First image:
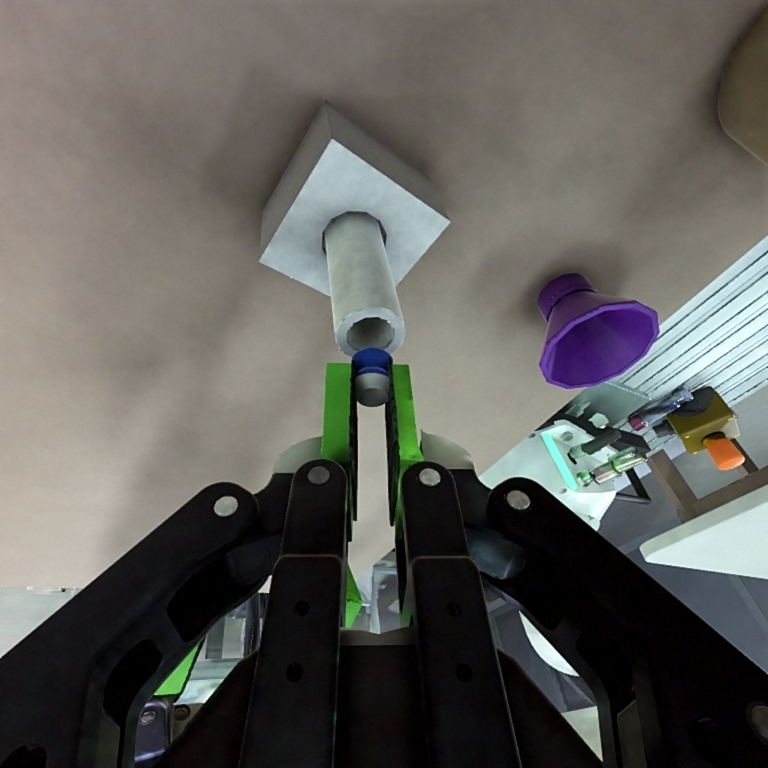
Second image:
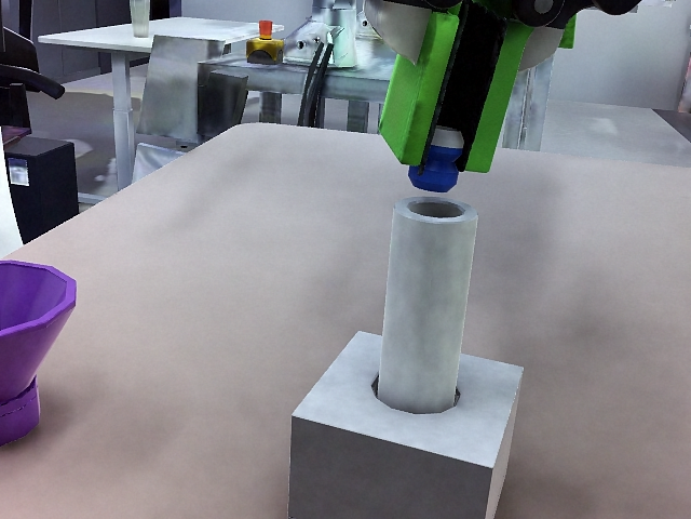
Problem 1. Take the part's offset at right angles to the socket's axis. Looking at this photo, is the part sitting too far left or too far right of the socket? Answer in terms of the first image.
It's sitting too far left.
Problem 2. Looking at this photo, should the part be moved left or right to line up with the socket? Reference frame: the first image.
It should be moved right.
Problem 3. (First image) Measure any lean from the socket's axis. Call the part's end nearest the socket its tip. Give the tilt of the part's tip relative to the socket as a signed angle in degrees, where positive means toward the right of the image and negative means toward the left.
+7°
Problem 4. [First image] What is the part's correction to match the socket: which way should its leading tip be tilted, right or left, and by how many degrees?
Left, 7 degrees
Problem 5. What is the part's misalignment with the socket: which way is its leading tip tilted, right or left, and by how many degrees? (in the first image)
Right, 7 degrees
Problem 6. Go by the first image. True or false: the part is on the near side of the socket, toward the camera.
False
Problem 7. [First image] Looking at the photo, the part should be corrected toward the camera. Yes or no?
Yes
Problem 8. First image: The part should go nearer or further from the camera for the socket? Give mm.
Nearer, 5.1 mm.
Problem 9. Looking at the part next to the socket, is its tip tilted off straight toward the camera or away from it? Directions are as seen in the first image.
Its tip is tilted off toward the camera.
